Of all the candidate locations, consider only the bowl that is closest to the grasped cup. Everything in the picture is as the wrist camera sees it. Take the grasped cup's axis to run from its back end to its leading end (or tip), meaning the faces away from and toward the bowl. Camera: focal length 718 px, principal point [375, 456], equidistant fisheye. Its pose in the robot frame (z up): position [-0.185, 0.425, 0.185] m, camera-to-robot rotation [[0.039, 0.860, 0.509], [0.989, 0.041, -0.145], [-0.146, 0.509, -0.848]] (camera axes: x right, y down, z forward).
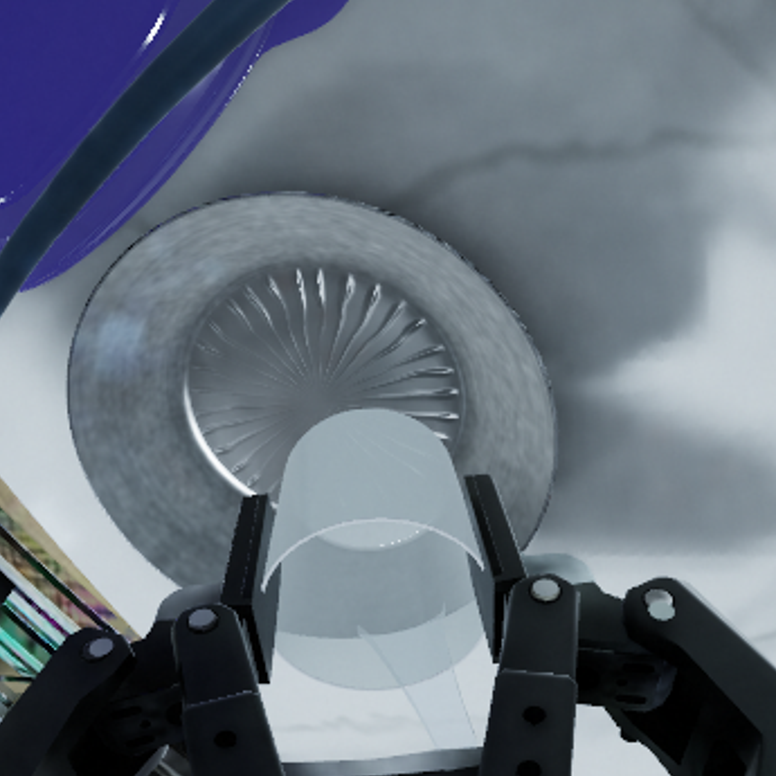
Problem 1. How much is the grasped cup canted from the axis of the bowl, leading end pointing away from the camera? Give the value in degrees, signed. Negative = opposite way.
3.9

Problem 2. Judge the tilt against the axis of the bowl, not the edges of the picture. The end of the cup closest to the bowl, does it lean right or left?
It leans left.

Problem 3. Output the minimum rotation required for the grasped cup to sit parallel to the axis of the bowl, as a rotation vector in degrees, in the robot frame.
[11, 0, 0]

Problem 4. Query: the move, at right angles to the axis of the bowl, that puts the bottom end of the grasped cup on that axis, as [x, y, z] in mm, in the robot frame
[-5.6, -19.9, 0.0]

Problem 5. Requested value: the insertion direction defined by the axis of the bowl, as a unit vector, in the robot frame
[0.00, 0.00, -1.00]

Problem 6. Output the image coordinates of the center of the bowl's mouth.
[294, 452]

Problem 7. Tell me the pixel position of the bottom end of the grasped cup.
[369, 482]

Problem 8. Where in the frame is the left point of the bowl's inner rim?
[70, 366]

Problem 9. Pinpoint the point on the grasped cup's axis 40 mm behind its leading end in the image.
[375, 586]

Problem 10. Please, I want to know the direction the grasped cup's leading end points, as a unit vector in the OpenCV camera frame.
[-0.04, -0.51, 0.86]

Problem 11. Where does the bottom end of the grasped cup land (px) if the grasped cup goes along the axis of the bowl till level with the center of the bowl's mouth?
[371, 474]

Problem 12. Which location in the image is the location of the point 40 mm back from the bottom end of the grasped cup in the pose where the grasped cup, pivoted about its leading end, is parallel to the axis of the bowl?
[339, 586]
